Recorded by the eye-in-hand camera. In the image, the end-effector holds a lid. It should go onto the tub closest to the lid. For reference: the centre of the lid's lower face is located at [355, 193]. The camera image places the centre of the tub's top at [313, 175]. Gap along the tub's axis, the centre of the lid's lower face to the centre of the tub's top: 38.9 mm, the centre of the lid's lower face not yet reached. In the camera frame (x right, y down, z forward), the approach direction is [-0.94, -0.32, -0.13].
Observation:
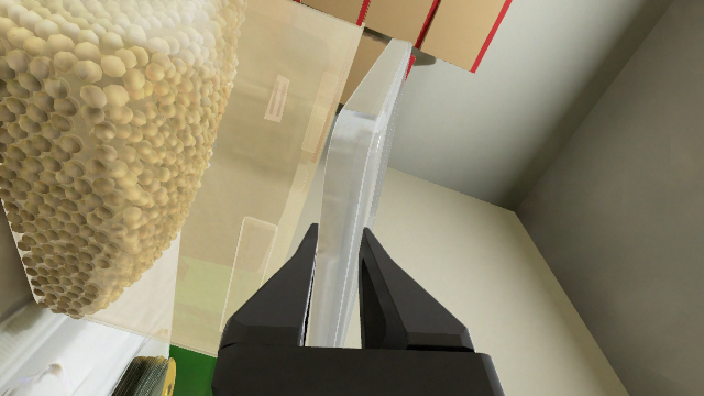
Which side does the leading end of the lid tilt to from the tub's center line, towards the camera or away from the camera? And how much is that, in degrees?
away, 13 degrees
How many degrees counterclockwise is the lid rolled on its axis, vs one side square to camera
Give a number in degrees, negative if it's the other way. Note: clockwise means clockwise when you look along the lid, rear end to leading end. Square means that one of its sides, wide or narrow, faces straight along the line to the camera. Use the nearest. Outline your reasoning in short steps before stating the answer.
Across its leading end, its midline runs from [341, 280] to [376, 60]
Square to the camera, that would run from [327, 317] to [382, 68]
So it's rolled about 33° counterclockwise
=> 33
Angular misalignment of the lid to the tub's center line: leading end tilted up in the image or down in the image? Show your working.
Leading end at [355, 193]
10 mm back along its center line: [366, 195]
If it were straight, that would be at [365, 197]
The difference has a component of 1.3 px up in the image
At about 1.15 px/mm, that's 1.3 / 1.15 = 1.1 mm
Its rear end leans asin(1.1 / 10) = 6° that way, so its leading end points down in the image
=> down
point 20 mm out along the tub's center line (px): [335, 183]
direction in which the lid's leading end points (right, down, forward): [-0.97, -0.22, 0.10]
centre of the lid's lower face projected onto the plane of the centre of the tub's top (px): [312, 178]
